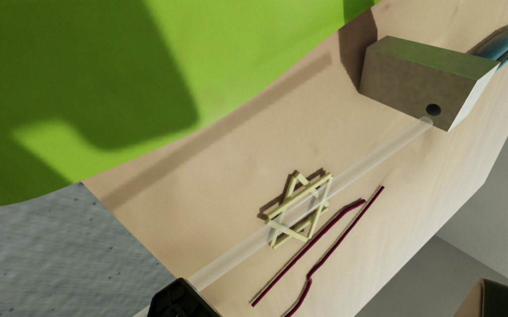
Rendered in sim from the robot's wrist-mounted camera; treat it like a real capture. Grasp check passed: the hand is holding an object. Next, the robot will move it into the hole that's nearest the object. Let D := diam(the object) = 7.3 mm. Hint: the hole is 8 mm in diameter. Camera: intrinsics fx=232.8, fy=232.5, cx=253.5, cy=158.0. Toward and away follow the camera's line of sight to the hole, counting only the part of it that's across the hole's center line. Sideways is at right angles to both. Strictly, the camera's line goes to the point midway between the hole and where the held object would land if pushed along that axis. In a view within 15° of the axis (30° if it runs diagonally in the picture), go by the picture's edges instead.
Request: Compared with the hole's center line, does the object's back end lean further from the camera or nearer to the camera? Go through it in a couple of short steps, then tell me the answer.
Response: If it were straight, the object would be seen about 41° from end-on
It's seen about 43° from end-on
Its back end leans 43 - 41 = 2° further from the camera, so its leading end points nearer to the camera
Final answer: further

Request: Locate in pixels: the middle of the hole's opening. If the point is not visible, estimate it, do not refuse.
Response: (433, 109)

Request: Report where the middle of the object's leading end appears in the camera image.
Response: (426, 122)

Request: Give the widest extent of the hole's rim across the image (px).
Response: 16 px

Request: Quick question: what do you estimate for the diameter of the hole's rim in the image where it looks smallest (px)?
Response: 12 px

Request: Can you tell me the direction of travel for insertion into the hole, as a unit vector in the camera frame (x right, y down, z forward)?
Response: [0.81, -0.53, 0.27]

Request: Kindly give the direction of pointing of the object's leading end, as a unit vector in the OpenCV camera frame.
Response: [0.83, -0.51, 0.21]

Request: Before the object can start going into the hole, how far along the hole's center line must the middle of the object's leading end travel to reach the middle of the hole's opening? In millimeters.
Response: 10.9 mm

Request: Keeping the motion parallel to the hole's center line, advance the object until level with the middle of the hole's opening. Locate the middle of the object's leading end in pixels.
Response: (437, 113)
